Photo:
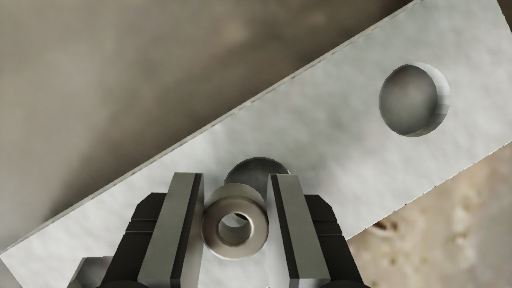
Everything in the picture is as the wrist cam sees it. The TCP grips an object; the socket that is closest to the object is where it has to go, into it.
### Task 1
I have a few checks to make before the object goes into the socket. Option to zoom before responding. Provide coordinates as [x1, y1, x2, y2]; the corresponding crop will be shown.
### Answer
[150, 68, 370, 288]
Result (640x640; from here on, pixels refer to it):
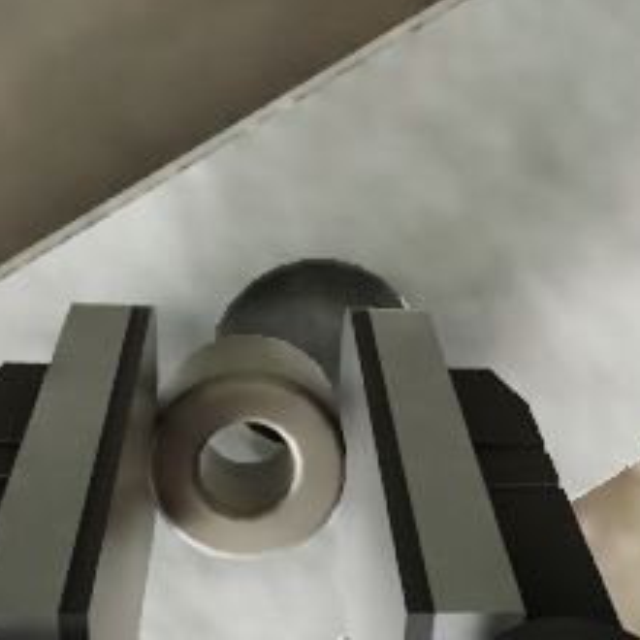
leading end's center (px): (247, 420)
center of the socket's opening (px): (317, 365)
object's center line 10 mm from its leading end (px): (247, 466)
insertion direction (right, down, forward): [-0.07, -0.13, 0.99]
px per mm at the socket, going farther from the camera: 10.3
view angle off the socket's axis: 16°
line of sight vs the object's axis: 22°
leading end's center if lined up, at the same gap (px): (319, 371)
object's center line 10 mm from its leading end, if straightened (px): (249, 456)
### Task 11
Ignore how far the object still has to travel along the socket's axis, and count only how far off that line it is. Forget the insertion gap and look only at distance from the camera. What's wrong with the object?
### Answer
Too far from the camera.
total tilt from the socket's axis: 5°
